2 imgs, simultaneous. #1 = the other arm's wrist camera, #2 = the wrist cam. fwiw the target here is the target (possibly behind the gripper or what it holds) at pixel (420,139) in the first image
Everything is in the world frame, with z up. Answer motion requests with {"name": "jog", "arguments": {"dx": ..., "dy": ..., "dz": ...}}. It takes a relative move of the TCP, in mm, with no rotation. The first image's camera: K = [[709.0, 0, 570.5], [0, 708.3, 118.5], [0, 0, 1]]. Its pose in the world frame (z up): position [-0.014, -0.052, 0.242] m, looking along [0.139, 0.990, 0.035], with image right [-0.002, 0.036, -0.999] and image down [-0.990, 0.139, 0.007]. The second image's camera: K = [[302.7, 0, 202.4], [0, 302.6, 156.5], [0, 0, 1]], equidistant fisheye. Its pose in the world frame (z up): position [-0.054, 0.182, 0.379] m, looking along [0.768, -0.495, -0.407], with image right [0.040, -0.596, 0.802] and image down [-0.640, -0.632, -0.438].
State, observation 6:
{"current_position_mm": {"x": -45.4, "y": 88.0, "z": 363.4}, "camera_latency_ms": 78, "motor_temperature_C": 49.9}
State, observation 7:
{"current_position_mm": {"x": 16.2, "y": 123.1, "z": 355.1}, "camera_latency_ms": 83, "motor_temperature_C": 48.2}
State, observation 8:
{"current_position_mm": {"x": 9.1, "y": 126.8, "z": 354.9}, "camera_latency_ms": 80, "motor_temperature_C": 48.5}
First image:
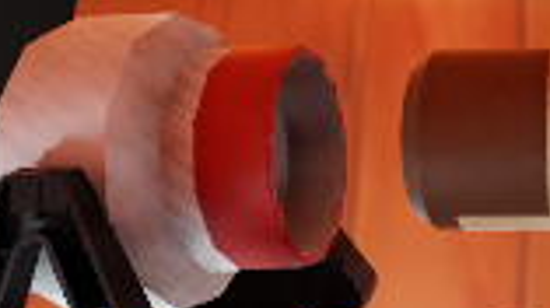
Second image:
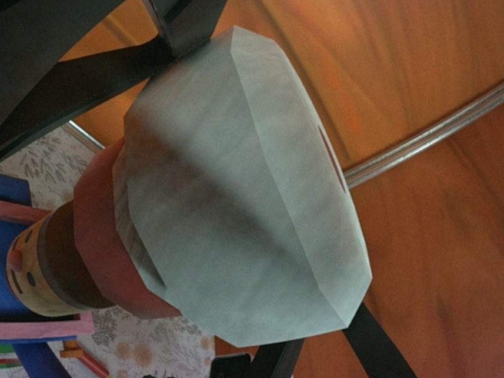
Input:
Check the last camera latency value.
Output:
80 ms
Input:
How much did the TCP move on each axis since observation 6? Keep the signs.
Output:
{"x": 54.5, "y": 38.8, "z": -8.5}
